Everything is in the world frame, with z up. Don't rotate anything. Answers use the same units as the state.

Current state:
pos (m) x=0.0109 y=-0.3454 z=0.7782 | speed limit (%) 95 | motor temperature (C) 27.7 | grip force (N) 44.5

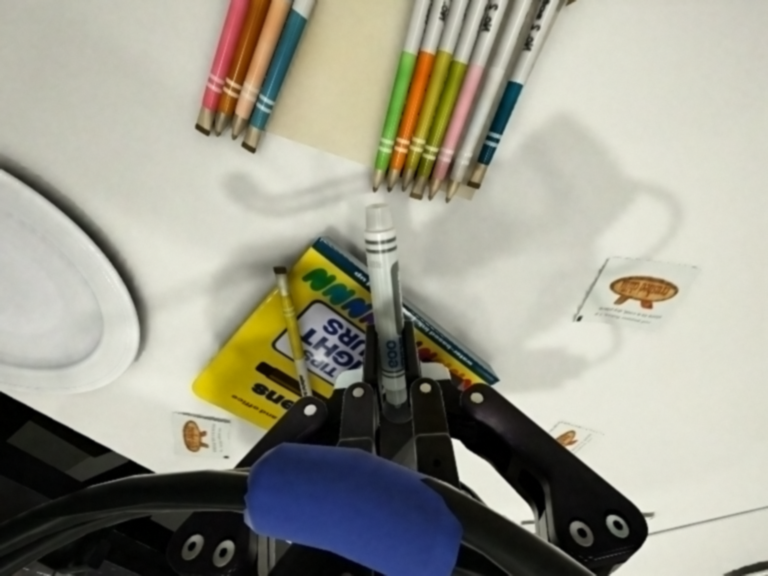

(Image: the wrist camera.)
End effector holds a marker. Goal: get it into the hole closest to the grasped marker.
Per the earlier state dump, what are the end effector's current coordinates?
x=0.0109 y=-0.3454 z=0.7782
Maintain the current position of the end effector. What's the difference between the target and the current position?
x=0.0000 y=0.0000 z=0.0000
